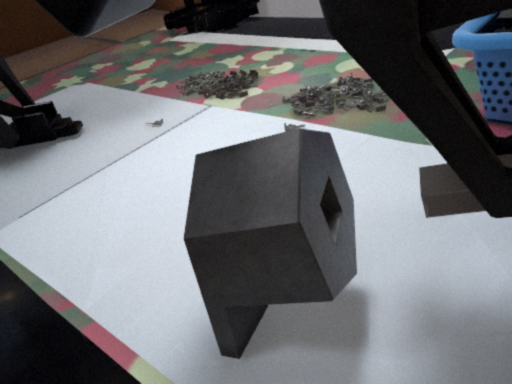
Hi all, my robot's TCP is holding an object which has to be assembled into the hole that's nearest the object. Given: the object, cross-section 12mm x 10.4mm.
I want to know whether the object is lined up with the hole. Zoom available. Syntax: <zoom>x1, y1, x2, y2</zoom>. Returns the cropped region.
<zoom>282, 120, 512, 350</zoom>
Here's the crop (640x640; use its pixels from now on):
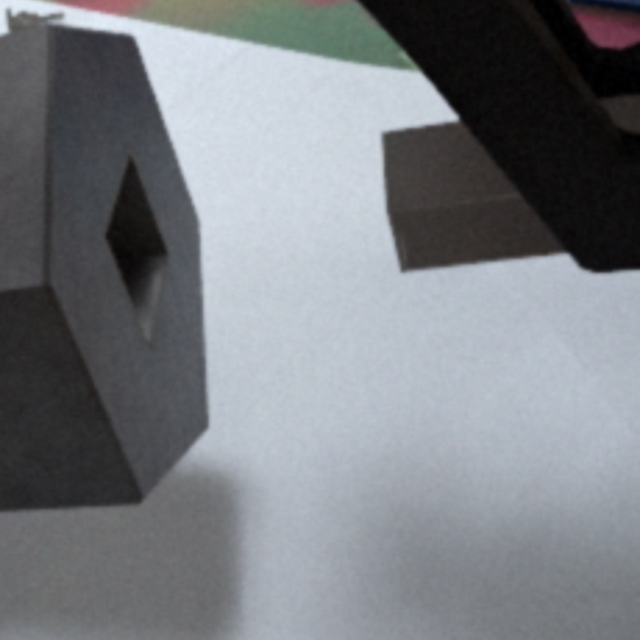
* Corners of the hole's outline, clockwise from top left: [130, 153], [168, 254], [148, 343], [105, 236]
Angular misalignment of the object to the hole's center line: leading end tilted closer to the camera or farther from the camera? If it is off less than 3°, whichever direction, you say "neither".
neither
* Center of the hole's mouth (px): [139, 246]
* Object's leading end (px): [390, 201]
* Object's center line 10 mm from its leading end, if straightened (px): [488, 186]
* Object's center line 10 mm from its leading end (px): [488, 188]
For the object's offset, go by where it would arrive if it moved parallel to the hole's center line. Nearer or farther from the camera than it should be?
farther
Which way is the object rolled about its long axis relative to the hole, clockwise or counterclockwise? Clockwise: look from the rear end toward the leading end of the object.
Counterclockwise
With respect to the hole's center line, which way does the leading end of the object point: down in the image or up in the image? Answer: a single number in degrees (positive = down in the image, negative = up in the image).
-1
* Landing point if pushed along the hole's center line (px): [149, 239]
